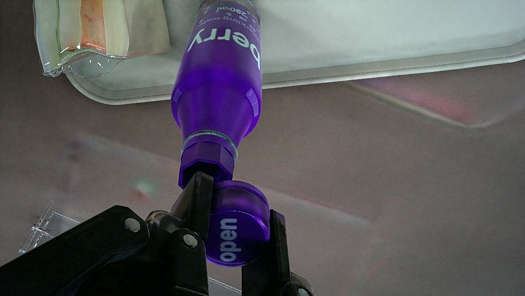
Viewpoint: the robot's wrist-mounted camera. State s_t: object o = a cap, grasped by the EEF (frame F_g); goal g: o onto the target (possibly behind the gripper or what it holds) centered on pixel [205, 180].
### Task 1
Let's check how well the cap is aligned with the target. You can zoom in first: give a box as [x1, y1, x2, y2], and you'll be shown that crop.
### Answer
[120, 80, 330, 290]
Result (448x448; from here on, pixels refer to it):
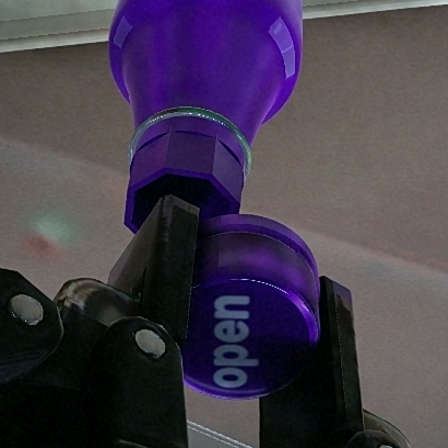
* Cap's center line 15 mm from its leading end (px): [238, 332]
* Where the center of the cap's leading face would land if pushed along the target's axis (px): [244, 218]
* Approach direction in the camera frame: [-0.01, -0.59, 0.81]
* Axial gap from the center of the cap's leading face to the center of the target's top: 17.7 mm
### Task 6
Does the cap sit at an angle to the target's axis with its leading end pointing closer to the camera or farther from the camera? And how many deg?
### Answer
Farther, 9 degrees
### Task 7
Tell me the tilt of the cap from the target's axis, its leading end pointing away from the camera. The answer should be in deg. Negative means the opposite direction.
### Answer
+9
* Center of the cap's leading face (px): [240, 281]
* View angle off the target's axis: 41 degrees
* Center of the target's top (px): [182, 214]
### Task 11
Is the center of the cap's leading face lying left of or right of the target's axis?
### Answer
Right
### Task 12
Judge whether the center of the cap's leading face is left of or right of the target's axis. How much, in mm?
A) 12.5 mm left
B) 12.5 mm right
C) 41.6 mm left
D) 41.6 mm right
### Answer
B
